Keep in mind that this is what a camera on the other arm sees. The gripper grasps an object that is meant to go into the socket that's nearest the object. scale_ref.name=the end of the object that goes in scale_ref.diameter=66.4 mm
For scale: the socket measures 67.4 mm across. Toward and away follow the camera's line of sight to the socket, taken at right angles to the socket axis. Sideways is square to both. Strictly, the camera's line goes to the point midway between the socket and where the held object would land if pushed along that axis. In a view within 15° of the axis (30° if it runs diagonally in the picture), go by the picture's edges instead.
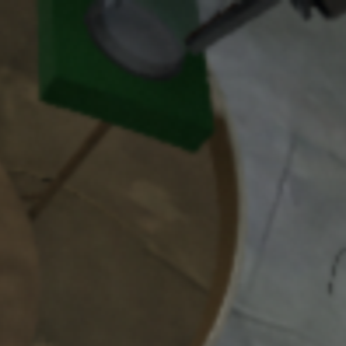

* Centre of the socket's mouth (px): (135, 37)
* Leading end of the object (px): (143, 30)
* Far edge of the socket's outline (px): (150, 15)
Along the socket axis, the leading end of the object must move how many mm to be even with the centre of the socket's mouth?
Hard to tell from this far: probably 0 to 47 mm. A closer look would help.
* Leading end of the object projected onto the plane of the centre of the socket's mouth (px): (138, 36)
